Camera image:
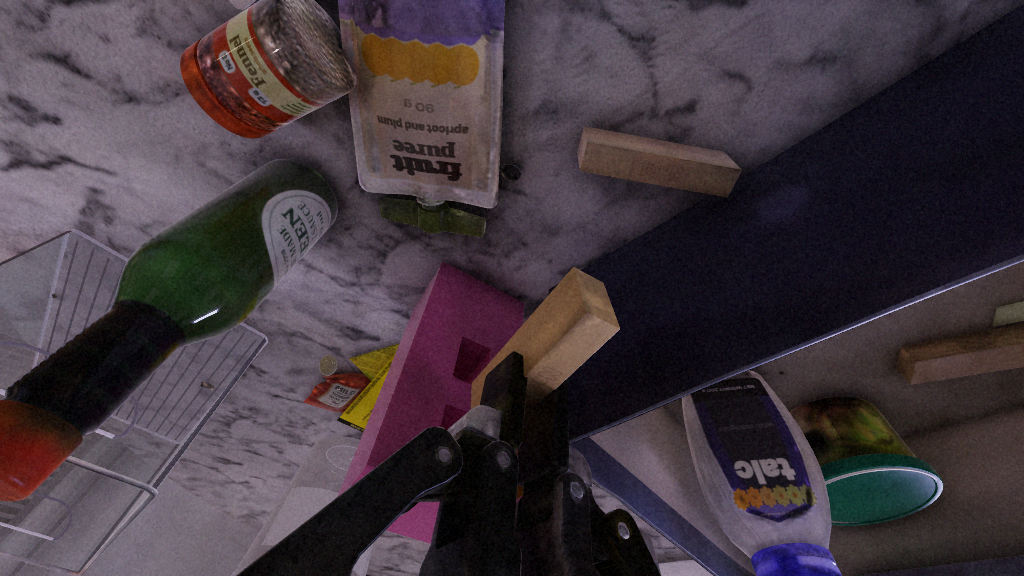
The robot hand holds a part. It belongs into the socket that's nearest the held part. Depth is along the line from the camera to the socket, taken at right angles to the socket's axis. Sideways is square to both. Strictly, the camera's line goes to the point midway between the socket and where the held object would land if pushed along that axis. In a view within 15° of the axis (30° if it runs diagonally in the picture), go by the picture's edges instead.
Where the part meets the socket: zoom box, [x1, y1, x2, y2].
[330, 220, 650, 540]
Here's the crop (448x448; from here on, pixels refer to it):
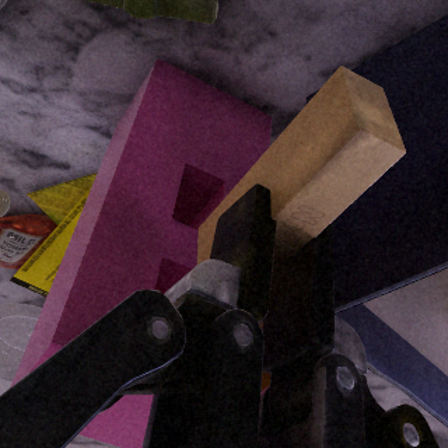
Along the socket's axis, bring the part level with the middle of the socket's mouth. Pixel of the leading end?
[185, 299]
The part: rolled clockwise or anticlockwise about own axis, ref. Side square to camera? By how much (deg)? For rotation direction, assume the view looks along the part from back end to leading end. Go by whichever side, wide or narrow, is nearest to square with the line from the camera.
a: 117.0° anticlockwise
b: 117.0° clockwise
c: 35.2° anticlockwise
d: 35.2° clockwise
c
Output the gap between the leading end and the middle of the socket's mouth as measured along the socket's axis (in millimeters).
21.9 mm
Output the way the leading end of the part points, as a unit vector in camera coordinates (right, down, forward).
[-0.54, 0.68, 0.50]
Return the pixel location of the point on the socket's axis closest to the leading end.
[210, 273]
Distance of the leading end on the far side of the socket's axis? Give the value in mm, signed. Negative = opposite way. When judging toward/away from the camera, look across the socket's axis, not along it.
3.4
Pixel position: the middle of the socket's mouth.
[179, 305]
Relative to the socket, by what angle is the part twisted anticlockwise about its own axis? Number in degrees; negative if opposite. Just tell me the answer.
5.7
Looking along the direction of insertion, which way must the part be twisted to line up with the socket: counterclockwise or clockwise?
clockwise
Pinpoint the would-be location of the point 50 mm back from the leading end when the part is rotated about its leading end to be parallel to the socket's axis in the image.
[306, 175]
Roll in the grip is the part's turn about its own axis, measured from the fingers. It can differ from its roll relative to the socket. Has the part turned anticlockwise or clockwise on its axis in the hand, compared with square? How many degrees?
anticlockwise, 5.8°
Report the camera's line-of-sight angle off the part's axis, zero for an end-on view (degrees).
45.1°
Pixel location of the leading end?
[216, 267]
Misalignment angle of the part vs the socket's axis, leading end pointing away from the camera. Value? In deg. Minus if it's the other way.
-4.0
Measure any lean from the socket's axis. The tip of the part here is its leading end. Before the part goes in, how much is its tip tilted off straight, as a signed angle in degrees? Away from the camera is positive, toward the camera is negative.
-4.0°
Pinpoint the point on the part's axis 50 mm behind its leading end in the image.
[311, 169]
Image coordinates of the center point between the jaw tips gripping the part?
[274, 219]
